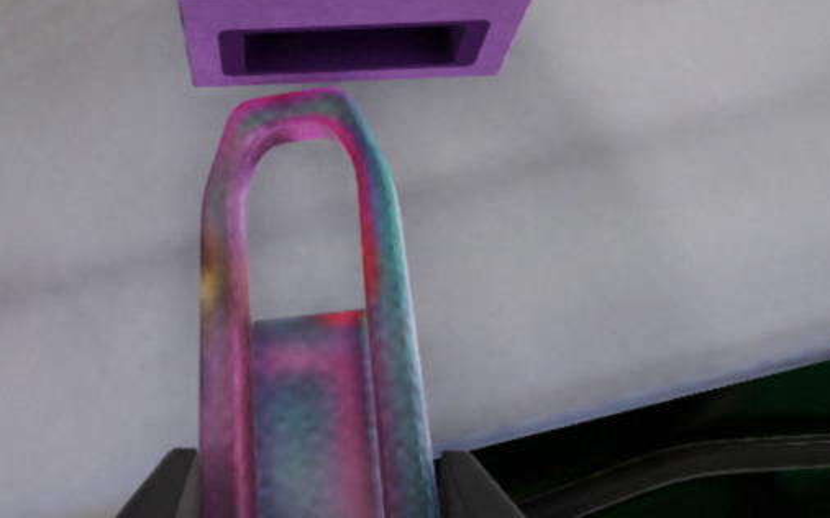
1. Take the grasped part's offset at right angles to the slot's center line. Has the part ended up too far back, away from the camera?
Yes
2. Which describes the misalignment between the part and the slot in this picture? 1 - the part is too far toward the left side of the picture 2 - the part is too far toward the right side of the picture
1
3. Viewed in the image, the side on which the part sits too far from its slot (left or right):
Left
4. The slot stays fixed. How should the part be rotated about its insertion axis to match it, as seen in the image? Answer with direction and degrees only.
clockwise 15 degrees
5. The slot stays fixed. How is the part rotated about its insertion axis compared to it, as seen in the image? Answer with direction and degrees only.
counterclockwise 15 degrees
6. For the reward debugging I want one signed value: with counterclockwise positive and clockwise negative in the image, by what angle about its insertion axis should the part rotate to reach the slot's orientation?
-15°
